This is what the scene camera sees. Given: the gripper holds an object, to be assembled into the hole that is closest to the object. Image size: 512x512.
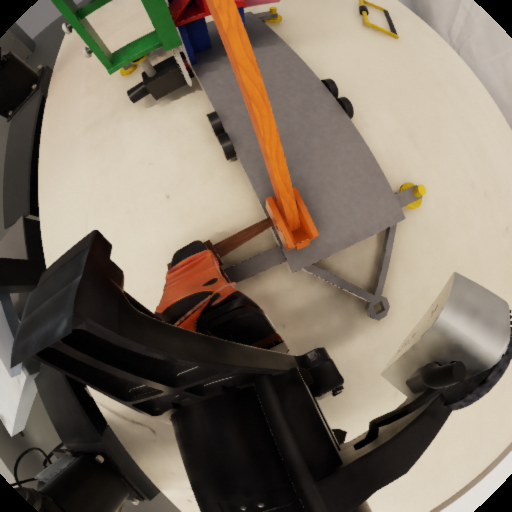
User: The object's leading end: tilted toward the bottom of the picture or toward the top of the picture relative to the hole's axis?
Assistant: up
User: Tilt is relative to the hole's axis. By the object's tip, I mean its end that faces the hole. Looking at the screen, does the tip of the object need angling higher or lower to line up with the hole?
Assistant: Lower
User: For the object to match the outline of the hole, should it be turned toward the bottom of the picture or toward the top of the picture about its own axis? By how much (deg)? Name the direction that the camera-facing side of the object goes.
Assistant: Hard to tell from this view: somewhere between 15 deg up and 38 deg down. A closer look or another angle would help.
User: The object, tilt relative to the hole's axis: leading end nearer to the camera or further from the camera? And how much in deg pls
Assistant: 5 deg further
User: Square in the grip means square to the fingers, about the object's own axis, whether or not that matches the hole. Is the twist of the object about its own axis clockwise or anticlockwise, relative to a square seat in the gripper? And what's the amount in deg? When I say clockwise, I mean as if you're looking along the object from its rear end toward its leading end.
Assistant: Can't tell exactly from this view: somewhere between 27 deg clockwise and 25 deg anticlockwise. I'd look again from closer, or from another side.
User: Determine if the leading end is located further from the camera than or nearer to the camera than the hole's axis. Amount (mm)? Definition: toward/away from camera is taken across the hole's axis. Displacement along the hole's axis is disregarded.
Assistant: Unclear from this view: somewhere between 7.0 mm nearer and 16.0 mm further. A closer look or another angle would help.
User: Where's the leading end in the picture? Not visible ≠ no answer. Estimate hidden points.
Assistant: [271, 220]
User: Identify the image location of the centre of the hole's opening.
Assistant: [275, 223]
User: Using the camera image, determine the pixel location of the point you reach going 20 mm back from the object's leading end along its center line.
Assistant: [244, 236]
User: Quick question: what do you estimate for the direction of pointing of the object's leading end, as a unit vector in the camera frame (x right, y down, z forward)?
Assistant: [0.87, -0.49, 0.06]
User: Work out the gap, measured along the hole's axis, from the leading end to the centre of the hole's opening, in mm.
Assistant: 1.2
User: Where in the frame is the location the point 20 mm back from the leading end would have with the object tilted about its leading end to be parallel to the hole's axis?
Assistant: [243, 233]
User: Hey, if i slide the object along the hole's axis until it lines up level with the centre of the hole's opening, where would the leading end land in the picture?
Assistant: [273, 220]
